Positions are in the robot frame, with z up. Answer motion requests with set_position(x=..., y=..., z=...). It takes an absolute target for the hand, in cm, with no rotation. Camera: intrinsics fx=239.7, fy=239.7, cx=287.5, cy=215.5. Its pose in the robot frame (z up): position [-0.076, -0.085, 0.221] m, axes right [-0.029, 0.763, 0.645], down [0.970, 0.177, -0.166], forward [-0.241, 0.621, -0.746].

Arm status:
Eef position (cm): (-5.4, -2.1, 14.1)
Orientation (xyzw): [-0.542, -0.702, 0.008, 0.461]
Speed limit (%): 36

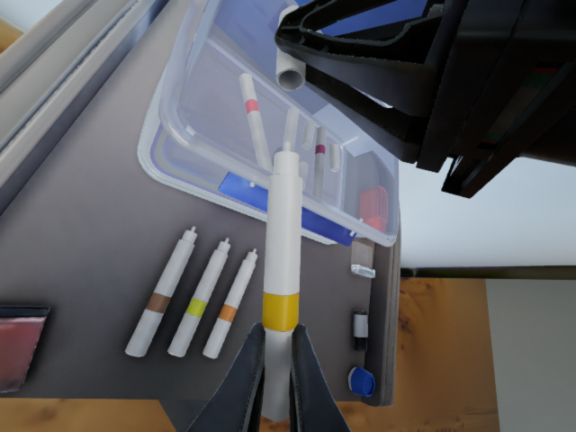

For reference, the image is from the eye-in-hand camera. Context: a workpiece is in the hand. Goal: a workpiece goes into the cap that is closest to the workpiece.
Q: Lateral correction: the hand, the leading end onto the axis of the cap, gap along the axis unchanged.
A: set_position(x=-5.4, y=-1.8, z=13.8)
